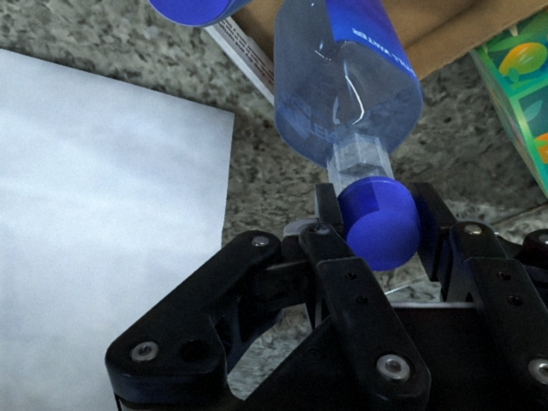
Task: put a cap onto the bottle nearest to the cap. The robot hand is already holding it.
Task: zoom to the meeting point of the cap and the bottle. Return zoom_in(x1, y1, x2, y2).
zoom_in(290, 130, 450, 290)
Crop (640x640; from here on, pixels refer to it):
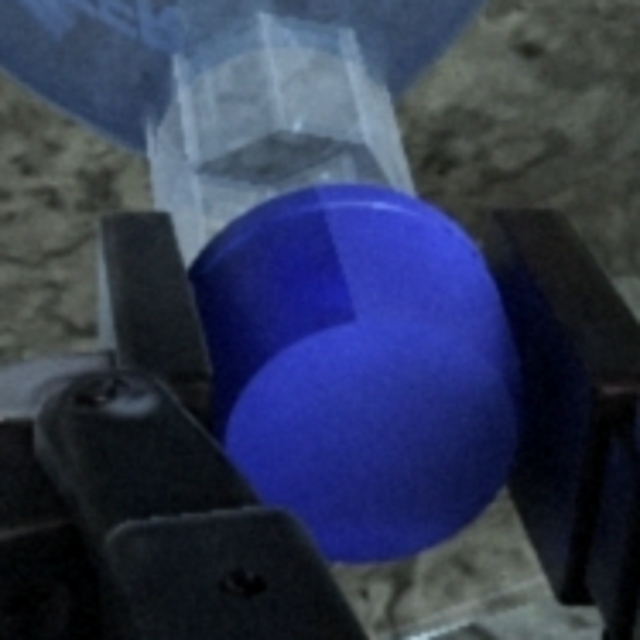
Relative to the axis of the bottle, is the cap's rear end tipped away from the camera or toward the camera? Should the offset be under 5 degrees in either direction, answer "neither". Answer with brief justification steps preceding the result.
If it were straight, the cap would be seen about 48° from end-on
It's seen about 30° from end-on
Its rear end leans 48 - 30 = 18° toward the camera, so its leading end points away from the camera
Final answer: Toward
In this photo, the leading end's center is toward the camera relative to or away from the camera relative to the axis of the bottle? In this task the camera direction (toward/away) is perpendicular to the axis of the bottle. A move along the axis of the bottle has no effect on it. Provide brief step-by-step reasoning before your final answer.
Leading end at [329, 327], bottle at [285, 214]
Gap along the axis ≈ 14.0 mm
Pushed straight on, it lands at [309, 228]
Its miss has a component of 18.5 px away from the camera
Scale that way ≈ 6.9 px/mm
Offset = 18.5 / 6.9 = 2.7 mm
Final answer: Away
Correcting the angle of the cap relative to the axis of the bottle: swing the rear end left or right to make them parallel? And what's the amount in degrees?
Left, 3 degrees
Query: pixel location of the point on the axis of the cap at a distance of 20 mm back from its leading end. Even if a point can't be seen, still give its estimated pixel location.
[365, 437]
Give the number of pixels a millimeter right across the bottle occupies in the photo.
9.9
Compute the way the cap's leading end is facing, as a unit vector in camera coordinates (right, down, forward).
[0.05, -0.47, 0.88]
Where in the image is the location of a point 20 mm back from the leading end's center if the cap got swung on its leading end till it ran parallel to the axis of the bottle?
[361, 491]
